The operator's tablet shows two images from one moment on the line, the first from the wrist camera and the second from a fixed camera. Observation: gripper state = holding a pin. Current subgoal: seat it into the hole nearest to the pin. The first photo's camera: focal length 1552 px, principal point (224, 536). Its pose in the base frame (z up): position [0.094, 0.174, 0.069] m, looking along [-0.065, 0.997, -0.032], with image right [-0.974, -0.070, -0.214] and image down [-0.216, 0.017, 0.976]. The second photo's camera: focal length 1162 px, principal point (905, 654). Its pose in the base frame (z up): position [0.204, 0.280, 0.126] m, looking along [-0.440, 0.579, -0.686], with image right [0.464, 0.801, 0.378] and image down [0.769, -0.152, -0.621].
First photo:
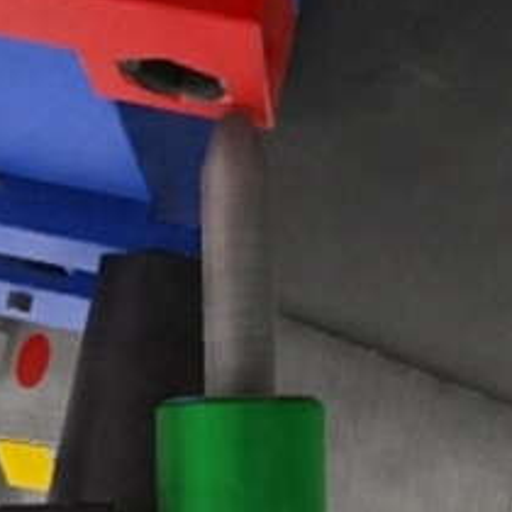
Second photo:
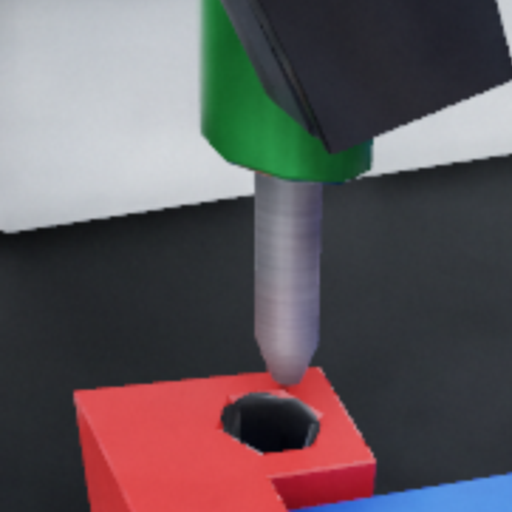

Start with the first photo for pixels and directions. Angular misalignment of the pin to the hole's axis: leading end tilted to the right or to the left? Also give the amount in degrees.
14° left

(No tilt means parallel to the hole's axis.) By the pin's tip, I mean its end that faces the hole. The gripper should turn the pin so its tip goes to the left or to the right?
So the tip goes to the right.

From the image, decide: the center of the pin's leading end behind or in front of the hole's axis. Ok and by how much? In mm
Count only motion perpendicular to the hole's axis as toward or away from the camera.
2.5 mm behind

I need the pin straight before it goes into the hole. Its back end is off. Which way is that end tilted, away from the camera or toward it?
Away from the camera.

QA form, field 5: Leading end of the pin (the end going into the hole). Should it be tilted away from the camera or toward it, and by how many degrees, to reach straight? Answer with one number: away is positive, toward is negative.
2°

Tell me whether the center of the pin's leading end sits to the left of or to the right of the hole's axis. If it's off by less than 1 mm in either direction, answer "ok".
Right

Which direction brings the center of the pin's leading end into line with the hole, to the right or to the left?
Left

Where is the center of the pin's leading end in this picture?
(235, 114)

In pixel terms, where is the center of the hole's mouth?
(173, 81)

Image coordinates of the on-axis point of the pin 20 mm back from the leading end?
(240, 352)

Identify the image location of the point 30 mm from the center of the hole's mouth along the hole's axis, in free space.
(94, 436)

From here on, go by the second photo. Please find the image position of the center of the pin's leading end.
(286, 381)

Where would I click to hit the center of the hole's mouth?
(272, 421)

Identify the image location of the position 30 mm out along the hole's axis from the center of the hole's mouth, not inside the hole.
(273, 168)

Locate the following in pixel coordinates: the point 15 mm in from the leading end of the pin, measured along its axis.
(287, 248)

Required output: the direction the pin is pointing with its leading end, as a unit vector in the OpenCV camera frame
[-0.29, 0.79, 0.54]

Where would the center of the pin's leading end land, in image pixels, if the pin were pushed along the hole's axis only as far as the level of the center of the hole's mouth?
(286, 386)

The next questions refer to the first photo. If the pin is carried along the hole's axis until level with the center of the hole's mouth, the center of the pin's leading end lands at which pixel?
(237, 106)
